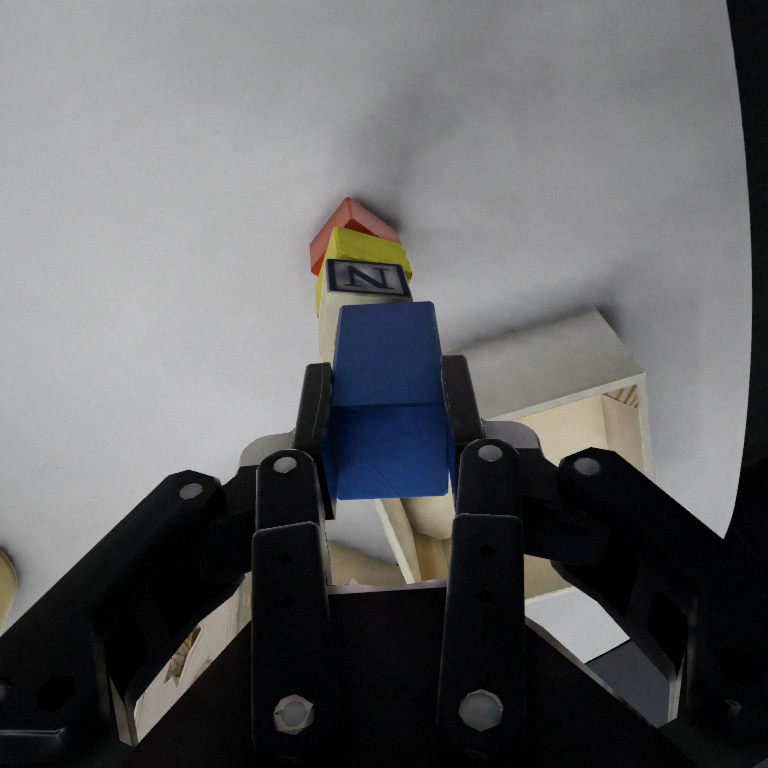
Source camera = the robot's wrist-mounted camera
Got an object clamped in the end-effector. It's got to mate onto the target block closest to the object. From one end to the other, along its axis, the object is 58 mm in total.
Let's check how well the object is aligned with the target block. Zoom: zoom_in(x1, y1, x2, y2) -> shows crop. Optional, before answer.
zoom_in(220, 190, 550, 520)
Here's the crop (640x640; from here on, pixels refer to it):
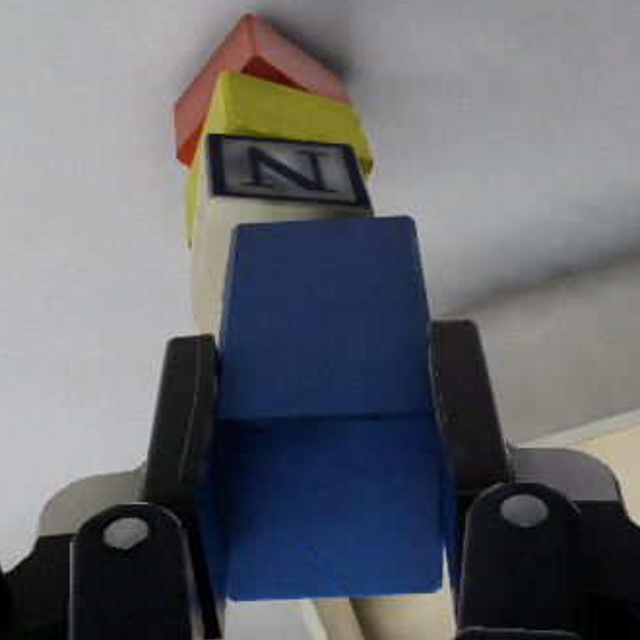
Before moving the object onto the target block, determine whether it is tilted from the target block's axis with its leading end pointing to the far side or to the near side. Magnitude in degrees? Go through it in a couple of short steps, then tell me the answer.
If it were straight, the object would be seen about 31° from end-on
It's seen about 28° from end-on
Its back end leans 31 - 28 = 3° to the near side, so its leading end points to the far side
So: 3 deg to the far side
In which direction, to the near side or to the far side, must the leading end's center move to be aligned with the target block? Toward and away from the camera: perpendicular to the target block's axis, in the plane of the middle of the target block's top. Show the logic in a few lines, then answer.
Leading end at (326, 298), target block at (282, 276)
Gap along the axis ≈ 22.1 mm
Pushed straight on, it lands at (312, 236)
Its miss has a component of 34.2 px to the near side
Scale that way ≈ 4.91 px/mm
Offset = 34.2 / 4.91 = 7.0 mm
So: Far side
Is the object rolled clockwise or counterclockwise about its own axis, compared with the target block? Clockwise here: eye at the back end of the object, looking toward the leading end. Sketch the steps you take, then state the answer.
Across its leading end, its midline runs from (236, 302) to (415, 294)
Matched to the target block, that would run from (237, 287) to (414, 309)
So it's rolled about 11° counterclockwise
So: Counterclockwise
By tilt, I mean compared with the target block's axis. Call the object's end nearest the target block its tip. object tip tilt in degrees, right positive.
6
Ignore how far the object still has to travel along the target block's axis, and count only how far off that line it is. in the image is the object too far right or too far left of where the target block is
too far right
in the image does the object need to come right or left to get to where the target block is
left
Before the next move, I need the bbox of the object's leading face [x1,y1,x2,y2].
[229, 212, 417, 378]
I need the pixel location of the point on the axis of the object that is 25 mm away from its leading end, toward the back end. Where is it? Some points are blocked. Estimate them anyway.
(327, 378)
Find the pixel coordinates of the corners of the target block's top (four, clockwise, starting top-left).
(209, 195), (376, 209), (350, 351), (193, 341)
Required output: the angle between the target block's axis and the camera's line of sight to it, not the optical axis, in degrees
30
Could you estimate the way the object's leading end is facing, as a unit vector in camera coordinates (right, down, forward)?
[0.00, -0.52, 0.85]
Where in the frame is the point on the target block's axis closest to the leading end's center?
(294, 341)
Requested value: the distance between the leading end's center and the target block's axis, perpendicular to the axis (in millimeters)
9.6
